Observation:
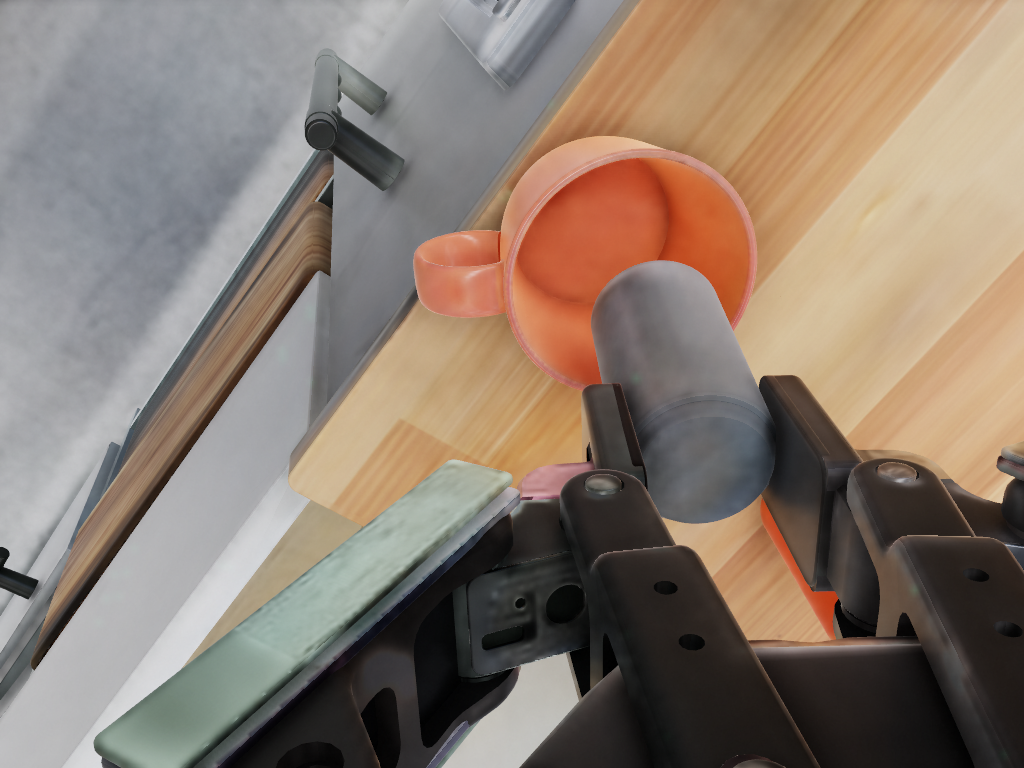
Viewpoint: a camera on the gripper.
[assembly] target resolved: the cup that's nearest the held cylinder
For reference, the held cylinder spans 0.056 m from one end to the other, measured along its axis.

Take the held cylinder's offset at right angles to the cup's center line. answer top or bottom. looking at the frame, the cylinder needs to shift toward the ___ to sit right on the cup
top
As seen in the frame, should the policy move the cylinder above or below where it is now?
Above
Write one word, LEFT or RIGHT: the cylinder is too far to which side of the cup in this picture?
RIGHT
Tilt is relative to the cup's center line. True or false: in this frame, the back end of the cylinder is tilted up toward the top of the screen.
False
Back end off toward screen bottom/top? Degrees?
Toward screen bottom, 5°
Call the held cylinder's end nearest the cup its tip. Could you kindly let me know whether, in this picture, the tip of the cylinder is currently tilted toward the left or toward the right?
The tip is tilted toward the right.
